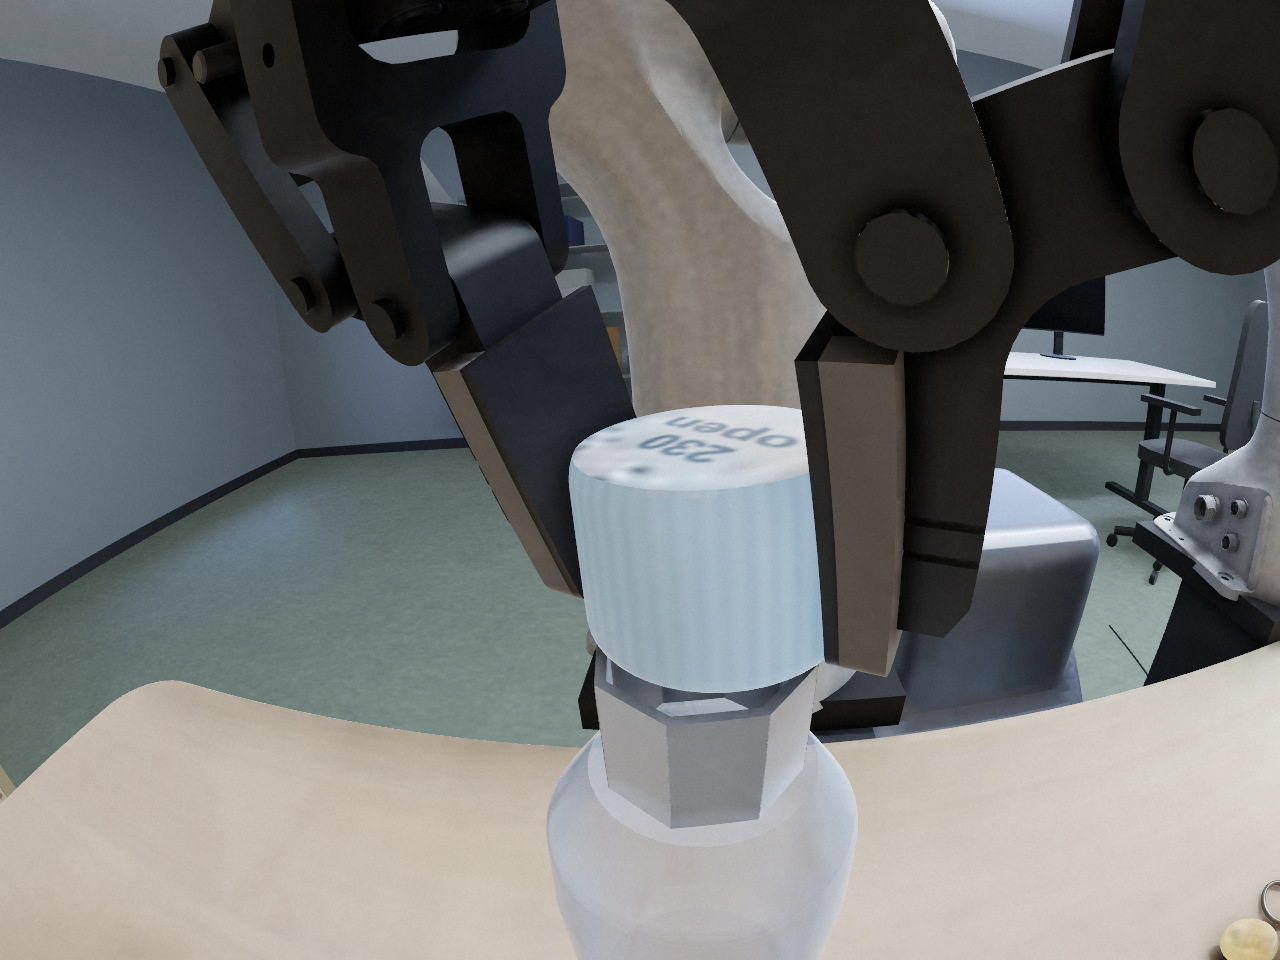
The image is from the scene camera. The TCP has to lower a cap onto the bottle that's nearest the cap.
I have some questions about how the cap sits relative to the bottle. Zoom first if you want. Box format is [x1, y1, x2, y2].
[420, 300, 930, 810]
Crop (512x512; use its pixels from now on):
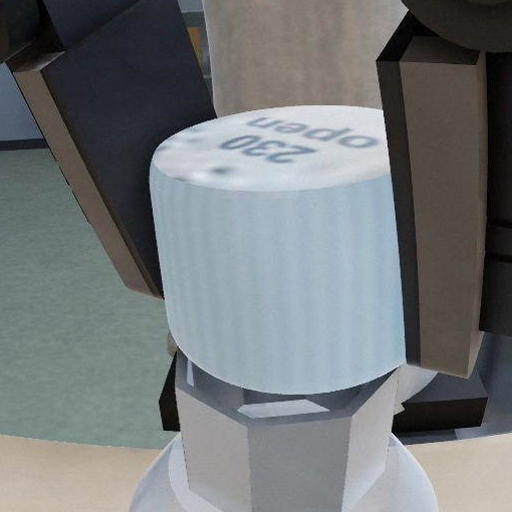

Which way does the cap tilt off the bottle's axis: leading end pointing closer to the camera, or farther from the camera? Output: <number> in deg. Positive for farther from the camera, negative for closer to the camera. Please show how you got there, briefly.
If it were straight, the cap would be seen about 59° from end-on
It's seen about 56° from end-on
Its upper end leans 59 - 56 = 3° closer to the camera, so its leading end points farther from the camera
=> +3

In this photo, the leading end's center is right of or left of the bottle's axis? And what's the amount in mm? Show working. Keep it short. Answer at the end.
Leading end at (303, 307), bottle at (284, 351)
Gap along the axis ≈ 3.7 mm
Pushed straight on, it lands at (303, 332)
Its miss has a component of 18.8 px right
Scale that way ≈ 7.9 px/mm
Offset = 18.8 / 7.9 = 2.4 mm
=> Right, 2.4 mm

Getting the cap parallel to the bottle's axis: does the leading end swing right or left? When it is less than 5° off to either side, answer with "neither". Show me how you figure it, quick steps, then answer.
Leading end at (303, 307)
20 mm back along its center line: (294, 157)
If it were straight, that would be at (302, 154)
The difference has a component of 8.0 px left
At about 8.84 px/mm, that's 8.0 / 8.84 = 0.9 mm
Its upper end leans asin(0.9 / 20) = 3° that way, so its leading end points right
=> neither

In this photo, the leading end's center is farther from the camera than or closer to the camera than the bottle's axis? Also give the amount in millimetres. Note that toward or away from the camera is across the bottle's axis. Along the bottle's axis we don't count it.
Farther, 4.3 mm

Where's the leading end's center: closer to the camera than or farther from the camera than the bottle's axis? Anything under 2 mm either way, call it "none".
Farther
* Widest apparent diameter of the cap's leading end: 267 px
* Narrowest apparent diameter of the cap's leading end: 151 px
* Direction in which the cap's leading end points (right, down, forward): [0.11, 0.93, 0.34]
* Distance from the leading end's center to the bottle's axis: 4.9 mm
